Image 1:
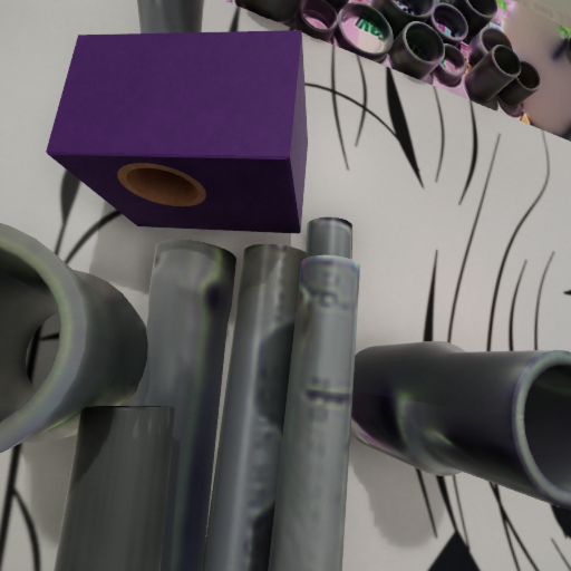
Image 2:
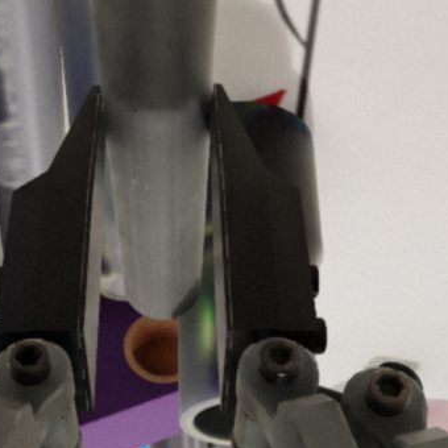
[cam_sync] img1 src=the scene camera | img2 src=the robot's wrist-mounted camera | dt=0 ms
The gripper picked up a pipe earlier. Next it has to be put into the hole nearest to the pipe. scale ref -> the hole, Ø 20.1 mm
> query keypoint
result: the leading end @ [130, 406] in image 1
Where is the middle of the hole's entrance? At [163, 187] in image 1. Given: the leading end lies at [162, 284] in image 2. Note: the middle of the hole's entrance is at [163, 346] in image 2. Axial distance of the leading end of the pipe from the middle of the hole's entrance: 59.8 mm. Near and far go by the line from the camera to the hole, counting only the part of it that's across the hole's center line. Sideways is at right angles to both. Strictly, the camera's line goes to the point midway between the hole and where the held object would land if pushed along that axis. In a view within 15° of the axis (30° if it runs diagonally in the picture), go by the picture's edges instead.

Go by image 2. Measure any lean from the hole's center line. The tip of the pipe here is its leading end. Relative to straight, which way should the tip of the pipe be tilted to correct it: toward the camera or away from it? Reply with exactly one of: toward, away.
toward

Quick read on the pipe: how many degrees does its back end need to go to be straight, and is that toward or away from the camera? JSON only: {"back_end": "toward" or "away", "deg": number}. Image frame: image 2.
{"back_end": "away", "deg": 6}

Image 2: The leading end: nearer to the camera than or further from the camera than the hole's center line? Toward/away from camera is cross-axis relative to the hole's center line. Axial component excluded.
nearer

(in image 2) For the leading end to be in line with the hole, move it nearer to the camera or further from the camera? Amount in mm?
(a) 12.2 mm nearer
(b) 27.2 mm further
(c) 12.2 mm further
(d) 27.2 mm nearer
c

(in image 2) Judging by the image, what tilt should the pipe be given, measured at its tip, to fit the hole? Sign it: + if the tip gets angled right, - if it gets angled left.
-3°

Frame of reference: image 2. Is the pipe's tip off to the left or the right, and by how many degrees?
The right, 3°

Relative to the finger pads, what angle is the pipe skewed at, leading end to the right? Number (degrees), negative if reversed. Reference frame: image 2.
0

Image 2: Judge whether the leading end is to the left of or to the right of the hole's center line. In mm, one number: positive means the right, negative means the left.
-1.9

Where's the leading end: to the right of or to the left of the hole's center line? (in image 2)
left

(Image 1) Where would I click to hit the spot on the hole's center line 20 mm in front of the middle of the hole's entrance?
[151, 251]

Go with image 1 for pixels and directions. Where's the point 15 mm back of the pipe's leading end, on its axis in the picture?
[120, 481]

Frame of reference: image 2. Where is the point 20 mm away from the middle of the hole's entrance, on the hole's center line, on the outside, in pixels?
[166, 316]

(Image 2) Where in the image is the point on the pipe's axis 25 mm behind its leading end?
[161, 239]

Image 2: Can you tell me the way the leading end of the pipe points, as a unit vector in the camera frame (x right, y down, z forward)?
[0.02, 0.43, 0.90]

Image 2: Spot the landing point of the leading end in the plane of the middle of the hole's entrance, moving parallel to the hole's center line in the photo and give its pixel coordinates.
[153, 381]

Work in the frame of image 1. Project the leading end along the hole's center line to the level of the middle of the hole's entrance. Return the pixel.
[173, 168]
